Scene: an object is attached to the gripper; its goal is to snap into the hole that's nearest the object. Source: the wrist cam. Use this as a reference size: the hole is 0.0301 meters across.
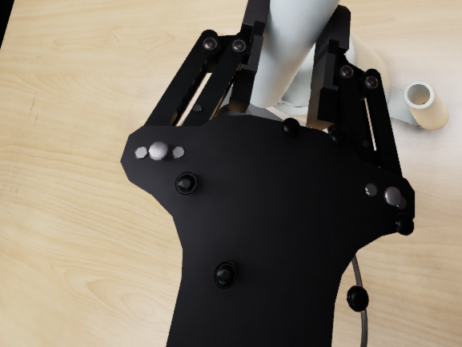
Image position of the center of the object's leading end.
(262, 89)
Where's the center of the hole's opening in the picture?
(234, 121)
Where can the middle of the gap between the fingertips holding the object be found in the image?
(297, 4)
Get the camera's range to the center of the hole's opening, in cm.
26.0 cm
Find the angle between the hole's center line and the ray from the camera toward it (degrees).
19
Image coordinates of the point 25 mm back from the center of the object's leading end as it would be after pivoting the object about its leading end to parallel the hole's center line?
(271, 71)
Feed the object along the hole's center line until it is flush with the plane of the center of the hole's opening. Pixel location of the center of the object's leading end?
(247, 123)
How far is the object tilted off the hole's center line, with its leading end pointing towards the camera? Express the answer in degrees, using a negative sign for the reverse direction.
0
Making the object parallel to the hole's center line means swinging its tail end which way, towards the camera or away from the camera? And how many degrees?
0 degrees
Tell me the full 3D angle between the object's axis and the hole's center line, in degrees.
0
